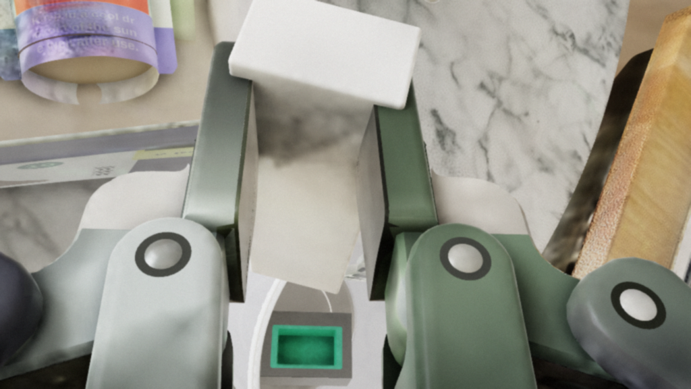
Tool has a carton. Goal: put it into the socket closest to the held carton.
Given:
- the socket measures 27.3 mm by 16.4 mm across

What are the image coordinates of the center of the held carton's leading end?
x=300, y=259
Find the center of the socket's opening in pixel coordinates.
x=307, y=346
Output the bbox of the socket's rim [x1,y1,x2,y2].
[276, 328, 336, 365]
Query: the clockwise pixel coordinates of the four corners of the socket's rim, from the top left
x=278, y=328, x=336, y=329, x=336, y=365, x=276, y=364
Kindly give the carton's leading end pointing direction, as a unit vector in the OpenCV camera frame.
[-0.11, 0.44, 0.89]
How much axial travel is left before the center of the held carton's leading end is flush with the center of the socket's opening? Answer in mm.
Hard to tell when looking along the axis: roughly 91 to 120 mm. A side view would help.
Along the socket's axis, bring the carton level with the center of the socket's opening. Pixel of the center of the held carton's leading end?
x=291, y=346
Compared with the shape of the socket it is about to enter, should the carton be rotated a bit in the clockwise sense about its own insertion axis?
No
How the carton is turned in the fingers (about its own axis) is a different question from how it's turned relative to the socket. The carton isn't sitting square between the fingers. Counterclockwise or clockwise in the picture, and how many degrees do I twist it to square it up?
Counterclockwise, 14°
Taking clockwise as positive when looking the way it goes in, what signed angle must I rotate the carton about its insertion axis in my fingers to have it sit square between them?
-14°
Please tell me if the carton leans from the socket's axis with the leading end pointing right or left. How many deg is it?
0°
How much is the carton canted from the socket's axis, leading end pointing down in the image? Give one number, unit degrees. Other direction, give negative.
-2
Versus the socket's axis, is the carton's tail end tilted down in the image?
yes
